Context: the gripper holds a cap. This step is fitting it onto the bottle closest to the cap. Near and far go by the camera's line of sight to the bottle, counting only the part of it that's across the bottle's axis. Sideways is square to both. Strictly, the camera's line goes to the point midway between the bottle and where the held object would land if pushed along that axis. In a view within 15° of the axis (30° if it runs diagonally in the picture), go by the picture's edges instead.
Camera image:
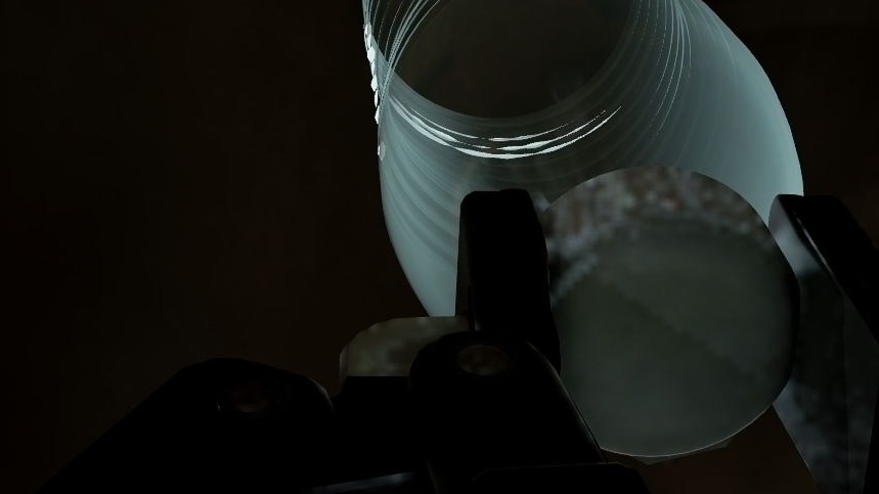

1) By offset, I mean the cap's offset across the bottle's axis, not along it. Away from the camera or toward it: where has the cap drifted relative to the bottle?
Toward it

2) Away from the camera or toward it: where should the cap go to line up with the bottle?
Away from it
